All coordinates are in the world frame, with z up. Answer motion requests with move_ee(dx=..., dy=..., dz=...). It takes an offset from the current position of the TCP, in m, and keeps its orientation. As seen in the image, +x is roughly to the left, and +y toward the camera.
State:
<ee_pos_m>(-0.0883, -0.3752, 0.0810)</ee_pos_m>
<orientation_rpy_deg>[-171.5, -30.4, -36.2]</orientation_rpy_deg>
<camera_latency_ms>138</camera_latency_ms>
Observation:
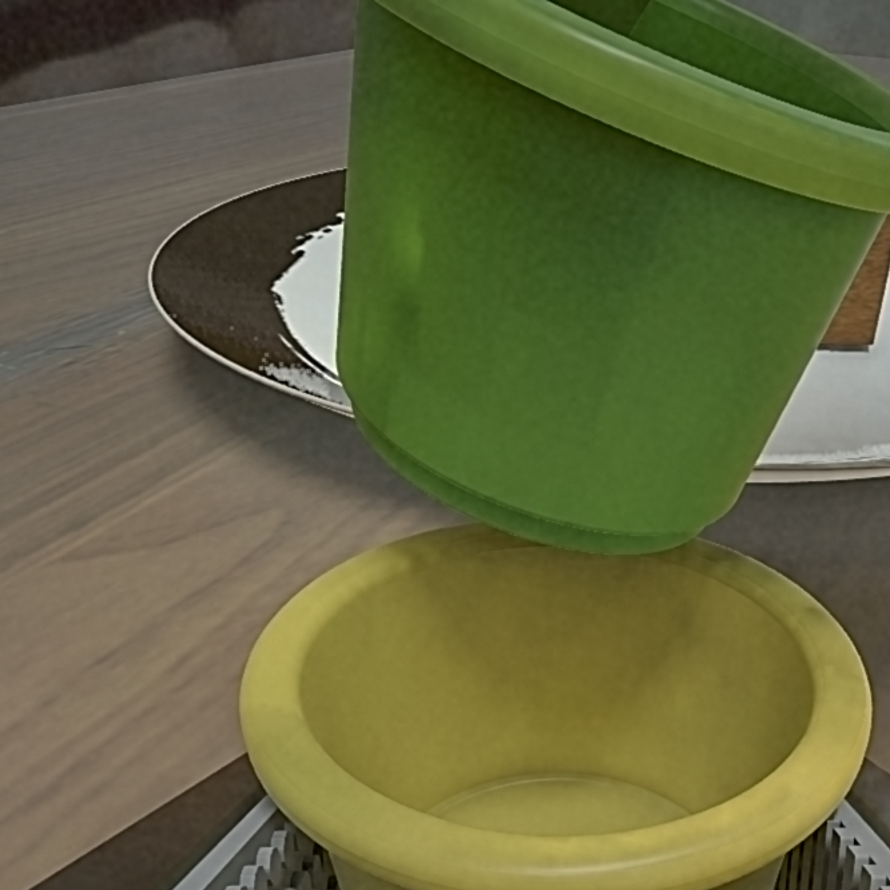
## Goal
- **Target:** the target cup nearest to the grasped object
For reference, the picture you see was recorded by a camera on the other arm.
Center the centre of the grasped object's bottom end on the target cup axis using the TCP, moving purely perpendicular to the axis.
move_ee(dx=-0.0002, dy=0.0227, dz=0.0000)
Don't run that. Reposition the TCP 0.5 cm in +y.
move_ee(dx=0.0000, dy=0.0050, dz=0.0000)
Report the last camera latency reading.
138 ms
